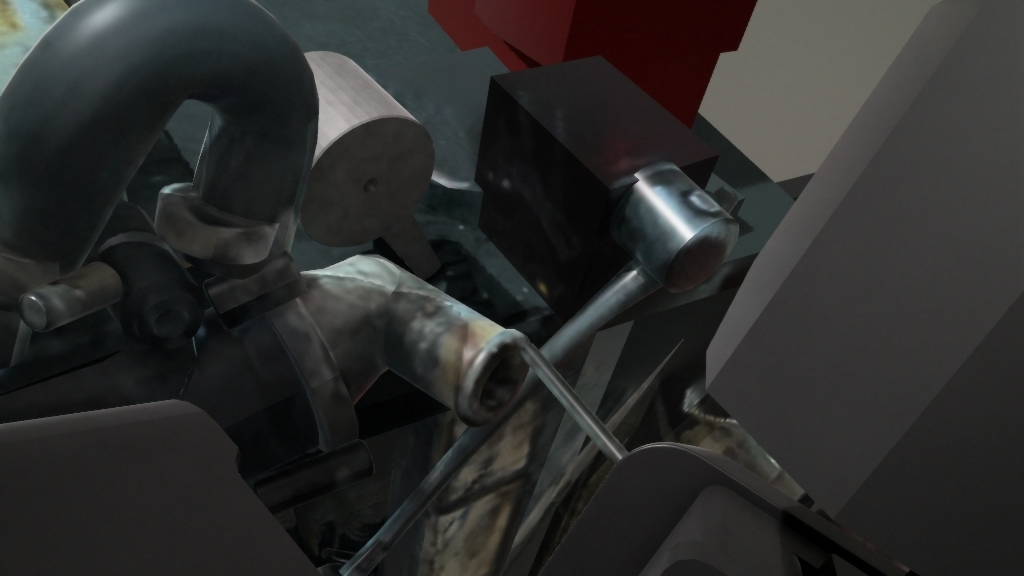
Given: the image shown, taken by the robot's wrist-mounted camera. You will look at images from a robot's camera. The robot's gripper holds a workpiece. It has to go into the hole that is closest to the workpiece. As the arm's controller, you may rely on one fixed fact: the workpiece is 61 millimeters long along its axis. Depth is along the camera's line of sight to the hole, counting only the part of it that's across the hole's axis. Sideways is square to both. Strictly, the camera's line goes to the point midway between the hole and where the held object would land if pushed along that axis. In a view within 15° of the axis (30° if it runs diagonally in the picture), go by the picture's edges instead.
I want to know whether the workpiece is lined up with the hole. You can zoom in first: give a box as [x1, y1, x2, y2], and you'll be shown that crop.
[330, 170, 660, 500]
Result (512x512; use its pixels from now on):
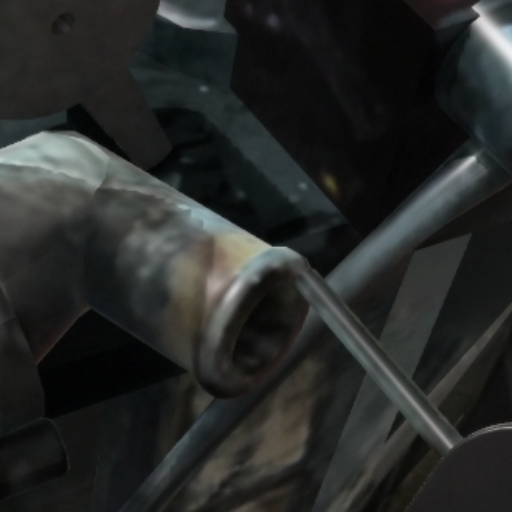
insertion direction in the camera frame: [-0.62, -0.63, 0.47]
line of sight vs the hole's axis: 49°
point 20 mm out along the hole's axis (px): (122, 86)
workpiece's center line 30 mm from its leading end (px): (410, 400)
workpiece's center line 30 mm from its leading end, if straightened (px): (429, 409)

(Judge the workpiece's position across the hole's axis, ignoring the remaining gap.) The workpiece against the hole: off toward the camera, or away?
away
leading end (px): (304, 277)

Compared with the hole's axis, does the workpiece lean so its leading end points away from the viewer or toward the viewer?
away

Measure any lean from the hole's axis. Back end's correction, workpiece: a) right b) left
a

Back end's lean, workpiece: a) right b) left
b
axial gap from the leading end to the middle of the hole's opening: 71.7 mm
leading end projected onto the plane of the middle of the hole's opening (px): (68, 28)
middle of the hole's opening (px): (63, 24)
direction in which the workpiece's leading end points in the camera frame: [-0.50, -0.54, 0.67]
